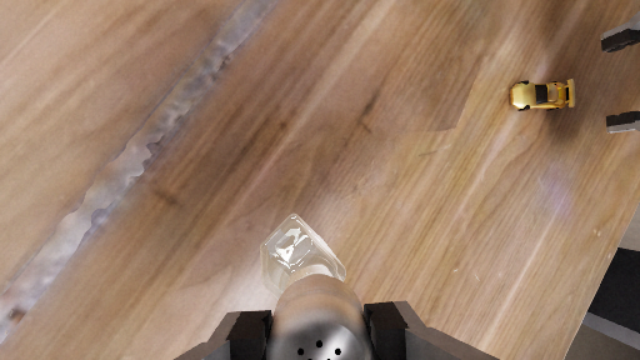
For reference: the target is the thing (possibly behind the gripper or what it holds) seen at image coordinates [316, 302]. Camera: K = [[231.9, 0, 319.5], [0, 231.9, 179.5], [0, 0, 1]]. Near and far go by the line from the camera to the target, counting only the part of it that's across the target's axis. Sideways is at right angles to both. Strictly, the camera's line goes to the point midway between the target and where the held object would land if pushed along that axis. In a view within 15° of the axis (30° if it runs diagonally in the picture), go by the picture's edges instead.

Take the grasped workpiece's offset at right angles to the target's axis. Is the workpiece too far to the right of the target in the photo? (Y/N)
N

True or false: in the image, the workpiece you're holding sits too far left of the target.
True

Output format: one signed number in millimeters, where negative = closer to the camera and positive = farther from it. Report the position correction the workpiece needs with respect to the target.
4.4

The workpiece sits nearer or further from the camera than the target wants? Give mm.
Nearer, 4.4 mm.

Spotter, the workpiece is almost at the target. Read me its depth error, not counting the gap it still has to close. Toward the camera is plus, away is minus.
+4.4 mm

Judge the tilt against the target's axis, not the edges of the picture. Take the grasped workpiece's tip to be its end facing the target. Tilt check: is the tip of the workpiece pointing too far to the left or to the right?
right

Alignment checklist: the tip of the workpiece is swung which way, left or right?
right
